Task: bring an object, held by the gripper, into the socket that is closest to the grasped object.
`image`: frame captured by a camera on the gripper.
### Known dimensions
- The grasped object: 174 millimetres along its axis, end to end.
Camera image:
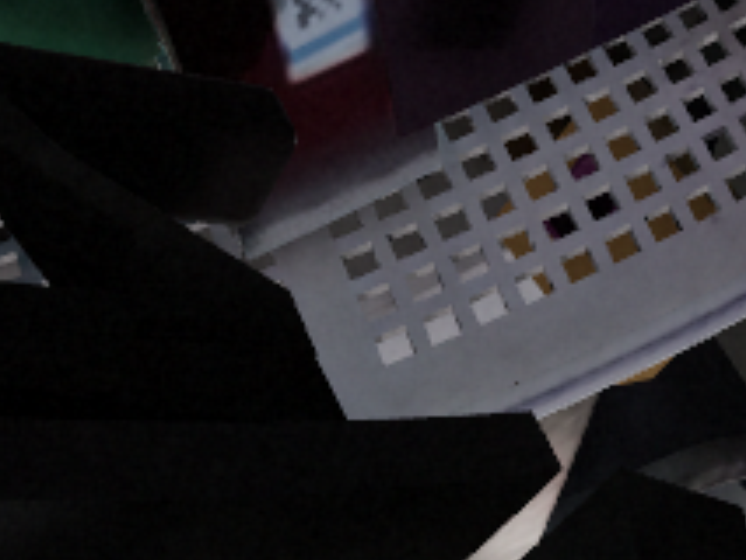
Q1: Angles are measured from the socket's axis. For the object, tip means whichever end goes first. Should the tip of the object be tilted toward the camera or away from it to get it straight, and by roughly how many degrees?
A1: Away from the camera, 15°

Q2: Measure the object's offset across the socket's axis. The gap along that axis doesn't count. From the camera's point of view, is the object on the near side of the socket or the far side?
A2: The near side.
